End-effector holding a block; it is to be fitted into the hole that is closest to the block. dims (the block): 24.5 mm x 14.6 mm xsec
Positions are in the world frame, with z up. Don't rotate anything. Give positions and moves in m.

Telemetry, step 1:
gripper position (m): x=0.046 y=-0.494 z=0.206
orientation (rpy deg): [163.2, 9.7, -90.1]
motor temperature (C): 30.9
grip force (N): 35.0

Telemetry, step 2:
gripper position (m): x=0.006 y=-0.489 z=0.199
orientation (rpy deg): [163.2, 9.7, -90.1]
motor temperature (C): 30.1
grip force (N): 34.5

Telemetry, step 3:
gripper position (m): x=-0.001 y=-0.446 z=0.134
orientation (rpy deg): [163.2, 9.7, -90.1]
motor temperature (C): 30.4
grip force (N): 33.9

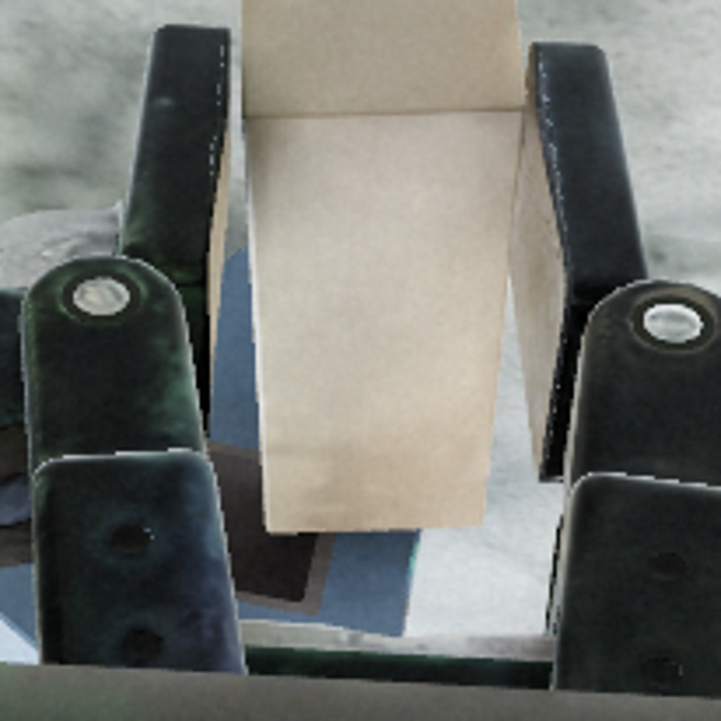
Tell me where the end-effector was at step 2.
x=0.006 y=-0.489 z=0.199
